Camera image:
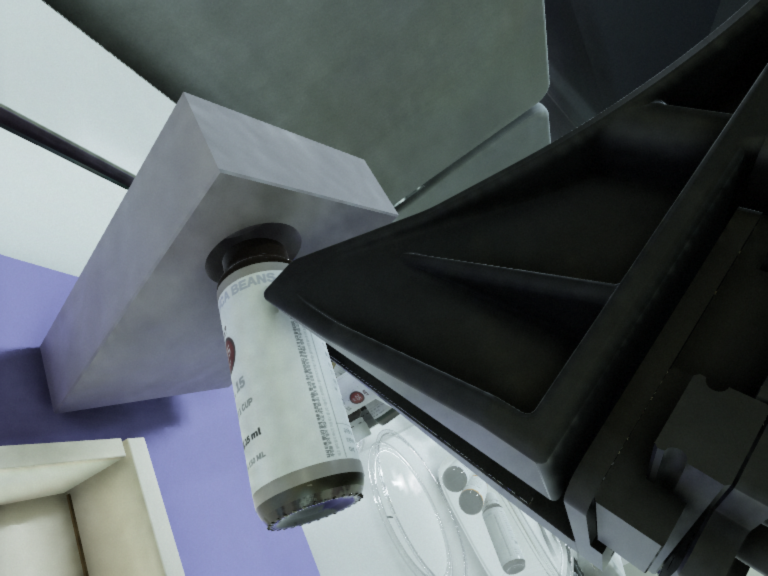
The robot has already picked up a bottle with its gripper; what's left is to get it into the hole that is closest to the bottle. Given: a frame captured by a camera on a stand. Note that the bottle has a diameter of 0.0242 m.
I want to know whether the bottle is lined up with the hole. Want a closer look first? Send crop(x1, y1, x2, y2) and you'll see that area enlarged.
crop(140, 110, 570, 540)
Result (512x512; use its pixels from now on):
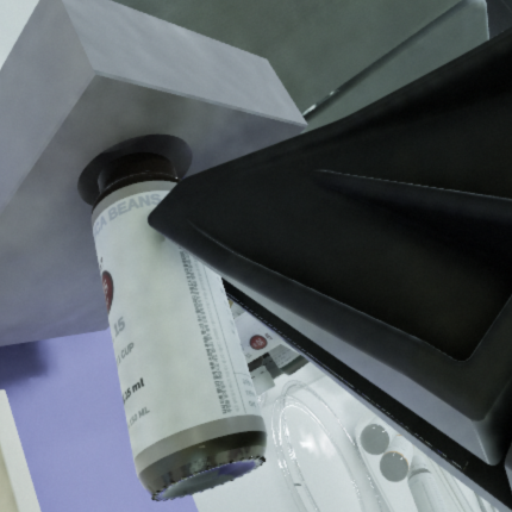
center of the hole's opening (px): (137, 173)
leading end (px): (137, 177)
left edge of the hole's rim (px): (80, 197)
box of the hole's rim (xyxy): [77, 134, 192, 209]
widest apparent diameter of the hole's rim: 121 px
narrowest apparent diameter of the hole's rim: 65 px
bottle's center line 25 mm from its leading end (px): (158, 265)
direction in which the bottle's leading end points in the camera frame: [-0.32, -0.80, 0.51]
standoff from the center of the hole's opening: 2 mm
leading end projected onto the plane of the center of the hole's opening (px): (134, 171)
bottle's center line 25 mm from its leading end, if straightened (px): (176, 264)
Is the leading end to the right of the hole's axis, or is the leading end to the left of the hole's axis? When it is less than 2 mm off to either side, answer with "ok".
ok
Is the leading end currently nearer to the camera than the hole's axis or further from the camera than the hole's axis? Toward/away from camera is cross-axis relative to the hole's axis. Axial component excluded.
nearer
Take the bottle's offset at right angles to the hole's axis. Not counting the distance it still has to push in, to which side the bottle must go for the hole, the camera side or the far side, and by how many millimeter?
To the far side, 2 mm.
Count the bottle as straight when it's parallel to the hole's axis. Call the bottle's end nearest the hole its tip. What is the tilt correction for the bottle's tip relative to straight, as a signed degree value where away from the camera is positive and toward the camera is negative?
-6°
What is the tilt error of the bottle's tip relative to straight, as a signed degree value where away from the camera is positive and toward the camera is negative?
+6°
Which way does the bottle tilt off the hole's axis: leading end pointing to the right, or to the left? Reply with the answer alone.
right
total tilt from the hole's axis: 10°
